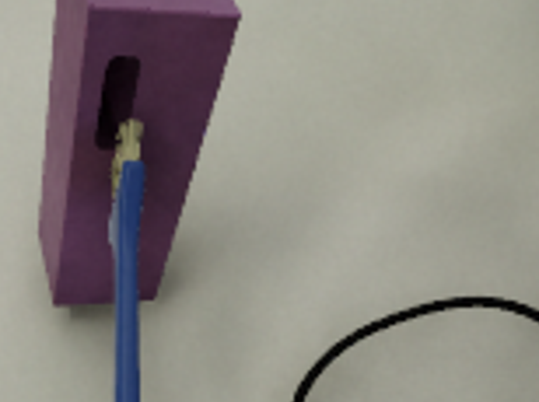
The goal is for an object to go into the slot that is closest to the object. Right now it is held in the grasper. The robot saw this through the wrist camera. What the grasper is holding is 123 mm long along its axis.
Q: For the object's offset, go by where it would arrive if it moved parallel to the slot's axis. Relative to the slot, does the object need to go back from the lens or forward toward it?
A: Forward toward the lens, 11.2 mm.

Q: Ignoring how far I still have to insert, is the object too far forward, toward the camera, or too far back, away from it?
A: It's too far back.

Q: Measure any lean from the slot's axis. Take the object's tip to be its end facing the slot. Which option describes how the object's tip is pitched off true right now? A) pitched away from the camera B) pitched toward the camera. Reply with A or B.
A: A

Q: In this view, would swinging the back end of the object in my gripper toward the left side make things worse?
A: Yes

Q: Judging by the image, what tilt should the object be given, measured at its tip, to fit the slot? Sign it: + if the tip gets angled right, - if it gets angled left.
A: -12°
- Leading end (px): [125, 148]
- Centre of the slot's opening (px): [116, 105]
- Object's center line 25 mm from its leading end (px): [125, 223]
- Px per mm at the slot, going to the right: 4.5
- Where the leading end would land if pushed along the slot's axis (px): [124, 145]
